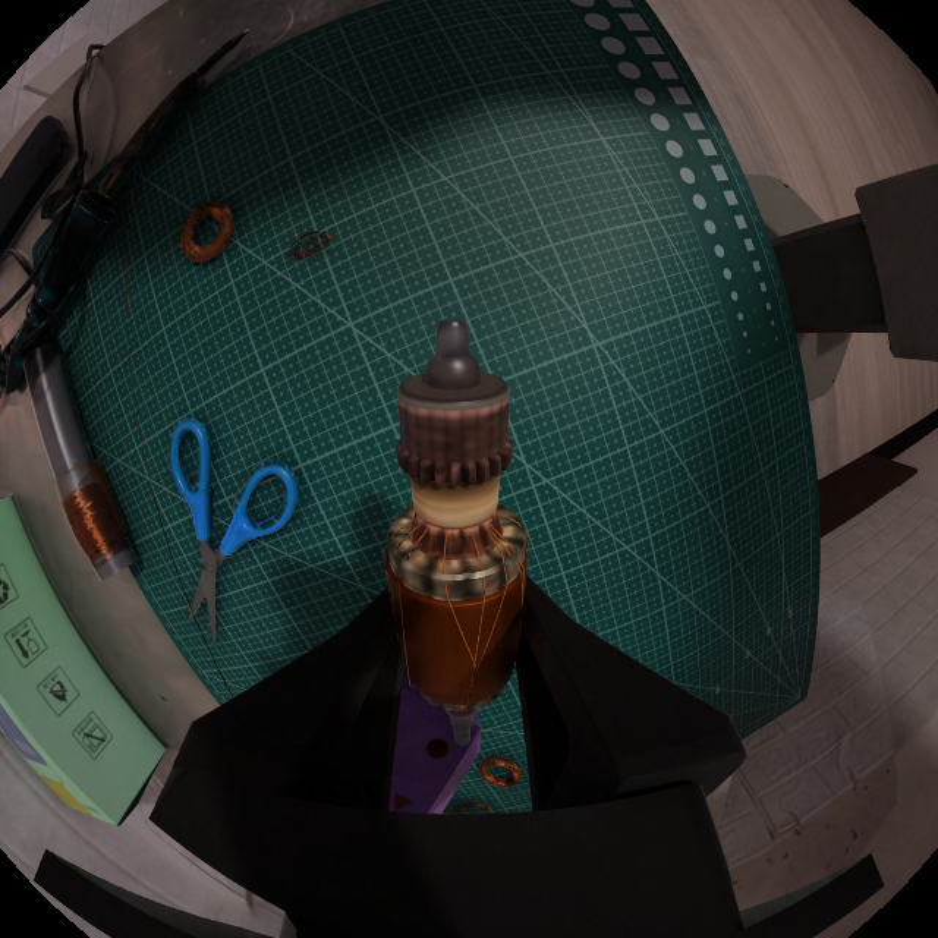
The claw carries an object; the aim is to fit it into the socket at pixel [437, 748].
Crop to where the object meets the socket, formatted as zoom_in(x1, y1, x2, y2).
zoom_in(400, 680, 550, 830)
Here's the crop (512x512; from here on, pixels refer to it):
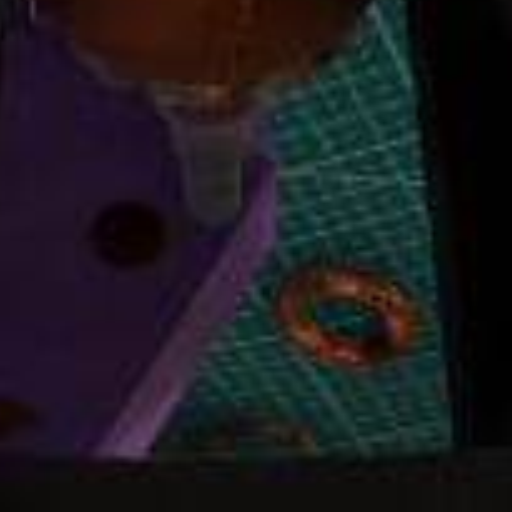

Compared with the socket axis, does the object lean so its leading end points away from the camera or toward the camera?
toward

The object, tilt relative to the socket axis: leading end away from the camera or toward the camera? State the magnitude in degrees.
toward, 3 degrees

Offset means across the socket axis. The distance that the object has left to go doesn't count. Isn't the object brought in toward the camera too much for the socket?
Yes

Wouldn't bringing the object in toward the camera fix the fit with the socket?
No

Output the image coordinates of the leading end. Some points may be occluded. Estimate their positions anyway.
(213, 204)

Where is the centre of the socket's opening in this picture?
(128, 234)

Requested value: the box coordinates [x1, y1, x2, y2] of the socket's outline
[91, 202, 165, 267]

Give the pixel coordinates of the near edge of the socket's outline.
(132, 267)

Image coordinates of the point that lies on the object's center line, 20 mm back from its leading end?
(211, 132)

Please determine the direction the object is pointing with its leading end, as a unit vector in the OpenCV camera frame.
[0.00, 0.88, 0.48]

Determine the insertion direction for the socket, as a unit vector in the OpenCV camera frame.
[0.00, 0.85, 0.52]

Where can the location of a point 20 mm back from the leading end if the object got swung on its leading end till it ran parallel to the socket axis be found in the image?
(210, 139)

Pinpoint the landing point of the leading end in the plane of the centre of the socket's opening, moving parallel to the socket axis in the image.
(215, 242)

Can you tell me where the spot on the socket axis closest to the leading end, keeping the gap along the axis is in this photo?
(120, 195)

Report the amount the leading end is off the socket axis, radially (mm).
11 mm
